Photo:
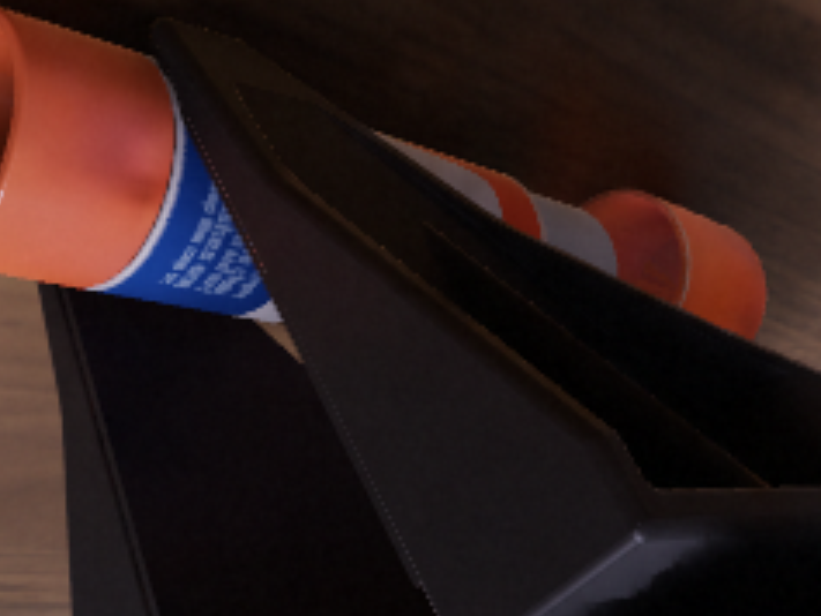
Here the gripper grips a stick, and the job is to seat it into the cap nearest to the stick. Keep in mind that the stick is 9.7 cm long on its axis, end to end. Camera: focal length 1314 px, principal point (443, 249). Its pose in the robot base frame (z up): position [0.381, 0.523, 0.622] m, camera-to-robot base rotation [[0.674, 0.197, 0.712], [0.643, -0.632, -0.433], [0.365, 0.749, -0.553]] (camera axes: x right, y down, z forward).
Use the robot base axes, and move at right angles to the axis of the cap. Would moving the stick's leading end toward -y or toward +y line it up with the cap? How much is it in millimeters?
4.8 mm +y
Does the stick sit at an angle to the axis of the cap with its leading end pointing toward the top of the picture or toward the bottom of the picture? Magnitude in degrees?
1.4° up
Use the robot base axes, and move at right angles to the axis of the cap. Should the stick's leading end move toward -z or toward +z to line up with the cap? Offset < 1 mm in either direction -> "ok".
ok
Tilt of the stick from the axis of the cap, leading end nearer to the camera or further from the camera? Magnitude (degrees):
0.2° nearer
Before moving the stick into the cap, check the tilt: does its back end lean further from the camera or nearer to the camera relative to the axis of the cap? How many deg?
0.2° further
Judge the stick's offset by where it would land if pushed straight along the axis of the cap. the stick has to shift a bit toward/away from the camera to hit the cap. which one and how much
toward, 2.5 mm
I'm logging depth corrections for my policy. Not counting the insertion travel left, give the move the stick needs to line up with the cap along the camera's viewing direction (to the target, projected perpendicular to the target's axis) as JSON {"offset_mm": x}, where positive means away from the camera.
{"offset_mm": -2.5}
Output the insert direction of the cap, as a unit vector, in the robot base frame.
[1.00, 0.00, 0.00]
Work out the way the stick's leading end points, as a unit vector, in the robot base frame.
[1.00, 0.02, -0.01]
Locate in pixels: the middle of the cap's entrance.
(612, 273)
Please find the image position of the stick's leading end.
(553, 283)
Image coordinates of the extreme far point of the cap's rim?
(552, 255)
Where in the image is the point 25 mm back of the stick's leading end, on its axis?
(441, 254)
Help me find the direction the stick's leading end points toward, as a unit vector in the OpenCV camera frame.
[0.68, 0.18, 0.71]
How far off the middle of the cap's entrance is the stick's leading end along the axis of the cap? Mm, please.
9.9 mm
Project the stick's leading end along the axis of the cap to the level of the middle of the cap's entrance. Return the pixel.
(592, 294)
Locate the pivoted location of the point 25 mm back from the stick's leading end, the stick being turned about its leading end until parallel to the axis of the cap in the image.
(443, 250)
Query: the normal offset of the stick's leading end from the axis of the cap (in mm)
4.8
